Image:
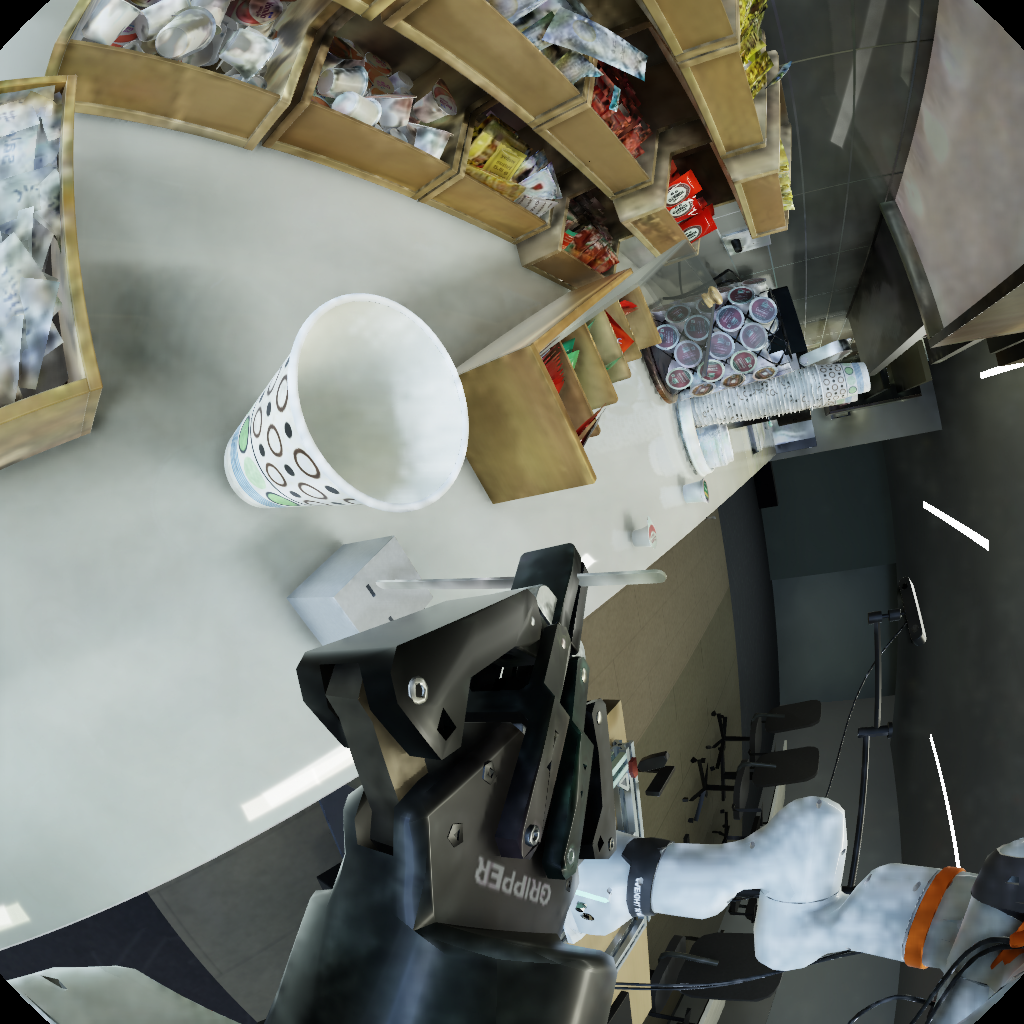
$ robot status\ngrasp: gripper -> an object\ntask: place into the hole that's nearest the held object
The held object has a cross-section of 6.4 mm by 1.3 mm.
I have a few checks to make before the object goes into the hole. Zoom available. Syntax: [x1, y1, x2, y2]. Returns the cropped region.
[320, 520, 420, 620]
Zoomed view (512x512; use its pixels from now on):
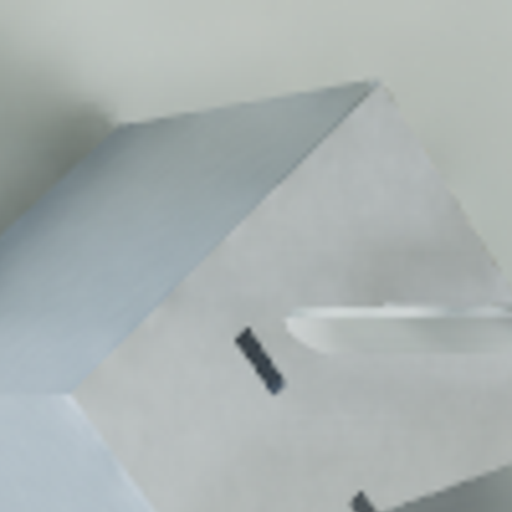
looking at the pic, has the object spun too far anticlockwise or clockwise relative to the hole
anticlockwise
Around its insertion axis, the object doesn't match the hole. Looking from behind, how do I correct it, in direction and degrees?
Clockwise by 16.5°
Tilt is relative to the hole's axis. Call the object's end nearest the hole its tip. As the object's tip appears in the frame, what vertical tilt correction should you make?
Tip tilted down
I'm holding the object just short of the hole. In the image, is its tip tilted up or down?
Up
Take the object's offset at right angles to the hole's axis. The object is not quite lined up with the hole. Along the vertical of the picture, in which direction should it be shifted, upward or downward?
Downward
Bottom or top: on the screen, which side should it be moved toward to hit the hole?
bottom
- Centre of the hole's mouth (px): [260, 361]
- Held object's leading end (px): [297, 331]
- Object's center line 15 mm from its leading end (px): [398, 331]
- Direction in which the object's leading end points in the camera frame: [-0.81, 0.11, 0.57]
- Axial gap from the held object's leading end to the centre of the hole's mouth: 5.9 mm
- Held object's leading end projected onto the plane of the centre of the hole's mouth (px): [261, 333]
